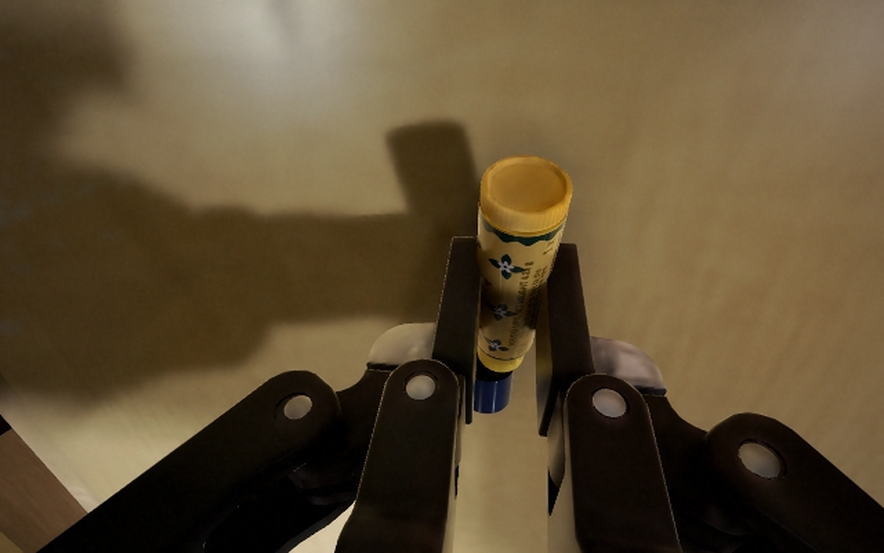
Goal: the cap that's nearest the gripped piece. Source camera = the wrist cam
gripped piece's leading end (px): (500, 353)
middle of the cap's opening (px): (487, 362)
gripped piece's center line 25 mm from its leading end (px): (507, 307)
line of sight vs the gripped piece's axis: 27 degrees
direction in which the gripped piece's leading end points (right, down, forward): [0.04, 0.59, 0.80]
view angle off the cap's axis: 46 degrees
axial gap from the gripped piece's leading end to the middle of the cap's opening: 4.3 mm
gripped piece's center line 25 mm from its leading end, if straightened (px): (506, 282)
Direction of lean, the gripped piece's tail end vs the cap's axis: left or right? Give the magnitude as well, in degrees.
right, 1 degree
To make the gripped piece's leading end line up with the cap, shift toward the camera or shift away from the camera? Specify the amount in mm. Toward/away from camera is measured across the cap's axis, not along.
away, 0.1 mm
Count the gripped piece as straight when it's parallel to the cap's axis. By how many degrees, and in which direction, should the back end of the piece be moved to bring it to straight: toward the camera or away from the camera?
20°, away from the camera
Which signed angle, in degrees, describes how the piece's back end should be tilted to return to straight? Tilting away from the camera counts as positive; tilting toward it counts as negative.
+20°
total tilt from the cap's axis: 20 degrees
